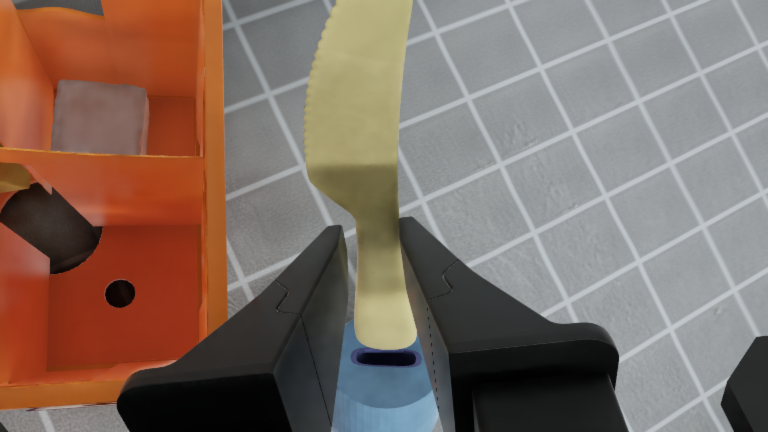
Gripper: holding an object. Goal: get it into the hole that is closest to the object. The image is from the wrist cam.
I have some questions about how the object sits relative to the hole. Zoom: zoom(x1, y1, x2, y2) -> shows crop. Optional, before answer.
zoom(270, 130, 530, 390)
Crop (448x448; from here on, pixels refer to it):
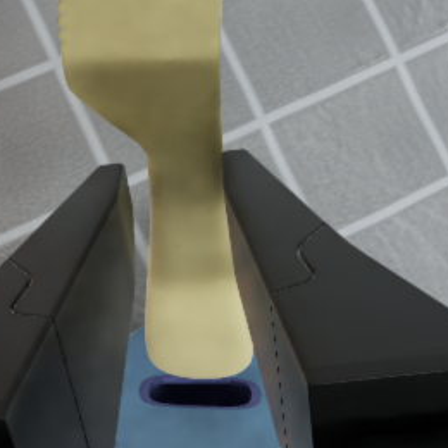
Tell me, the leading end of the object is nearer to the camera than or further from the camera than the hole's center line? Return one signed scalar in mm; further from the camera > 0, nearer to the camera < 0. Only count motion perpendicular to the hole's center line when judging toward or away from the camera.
-4.7
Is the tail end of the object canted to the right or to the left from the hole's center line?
left
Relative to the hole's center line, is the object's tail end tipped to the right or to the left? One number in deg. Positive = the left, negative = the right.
3
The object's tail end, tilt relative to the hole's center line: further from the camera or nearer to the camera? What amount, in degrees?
nearer, 15°
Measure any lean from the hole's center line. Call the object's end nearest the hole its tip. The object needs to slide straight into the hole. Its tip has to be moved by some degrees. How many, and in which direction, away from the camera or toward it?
15 degrees, toward the camera.
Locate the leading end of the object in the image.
(202, 372)
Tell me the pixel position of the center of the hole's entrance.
(200, 391)
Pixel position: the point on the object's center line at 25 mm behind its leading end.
(197, 326)
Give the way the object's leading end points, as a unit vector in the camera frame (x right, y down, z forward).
[0.04, 0.53, 0.85]
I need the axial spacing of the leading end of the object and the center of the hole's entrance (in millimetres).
13.8 mm
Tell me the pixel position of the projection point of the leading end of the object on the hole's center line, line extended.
(201, 354)
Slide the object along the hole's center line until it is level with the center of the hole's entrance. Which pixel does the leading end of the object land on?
(201, 408)
